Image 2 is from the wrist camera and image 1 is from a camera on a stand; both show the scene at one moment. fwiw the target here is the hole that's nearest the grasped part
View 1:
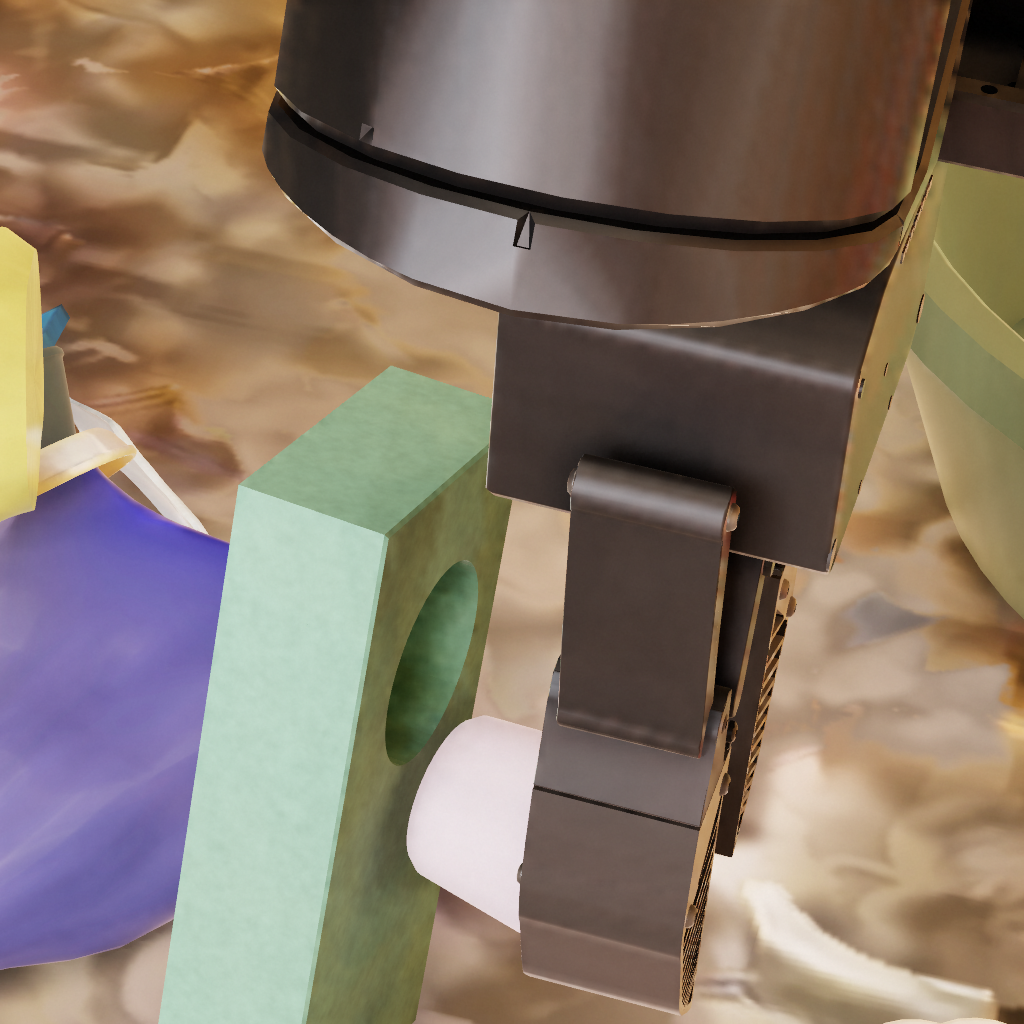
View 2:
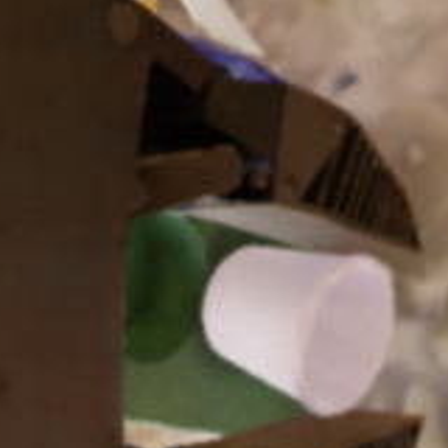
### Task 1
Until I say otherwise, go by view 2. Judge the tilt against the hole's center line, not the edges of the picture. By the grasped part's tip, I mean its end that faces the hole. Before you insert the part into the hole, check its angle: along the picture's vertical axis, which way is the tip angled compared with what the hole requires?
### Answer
Up
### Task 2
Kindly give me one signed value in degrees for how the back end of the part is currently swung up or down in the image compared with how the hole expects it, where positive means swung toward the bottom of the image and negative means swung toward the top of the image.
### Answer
+5°
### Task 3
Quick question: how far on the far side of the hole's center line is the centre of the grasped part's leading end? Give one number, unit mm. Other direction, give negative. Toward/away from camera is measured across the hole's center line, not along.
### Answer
+26.2
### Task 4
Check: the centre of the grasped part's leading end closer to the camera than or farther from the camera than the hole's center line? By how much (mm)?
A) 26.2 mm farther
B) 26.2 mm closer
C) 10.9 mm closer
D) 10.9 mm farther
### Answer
A
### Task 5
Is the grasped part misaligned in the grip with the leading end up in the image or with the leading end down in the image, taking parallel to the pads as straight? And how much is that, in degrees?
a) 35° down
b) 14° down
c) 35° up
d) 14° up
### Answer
d
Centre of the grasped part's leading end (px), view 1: [445, 791]
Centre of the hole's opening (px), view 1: [432, 663]
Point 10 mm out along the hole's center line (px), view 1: [484, 681]
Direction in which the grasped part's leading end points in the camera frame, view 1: [-0.87, -0.34, 0.34]
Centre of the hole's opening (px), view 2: [157, 287]
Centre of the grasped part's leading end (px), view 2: [238, 300]
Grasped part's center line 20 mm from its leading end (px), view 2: [295, 319]
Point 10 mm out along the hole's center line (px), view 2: [184, 293]
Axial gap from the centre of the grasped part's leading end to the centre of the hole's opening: 5.4 mm
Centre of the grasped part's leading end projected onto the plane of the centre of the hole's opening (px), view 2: [224, 297]
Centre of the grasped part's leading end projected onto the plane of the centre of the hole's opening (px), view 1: [418, 781]
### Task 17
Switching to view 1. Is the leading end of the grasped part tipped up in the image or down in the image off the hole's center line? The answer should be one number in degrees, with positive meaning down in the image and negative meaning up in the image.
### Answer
-3
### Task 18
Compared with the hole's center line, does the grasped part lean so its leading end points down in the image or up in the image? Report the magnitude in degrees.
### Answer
3° up
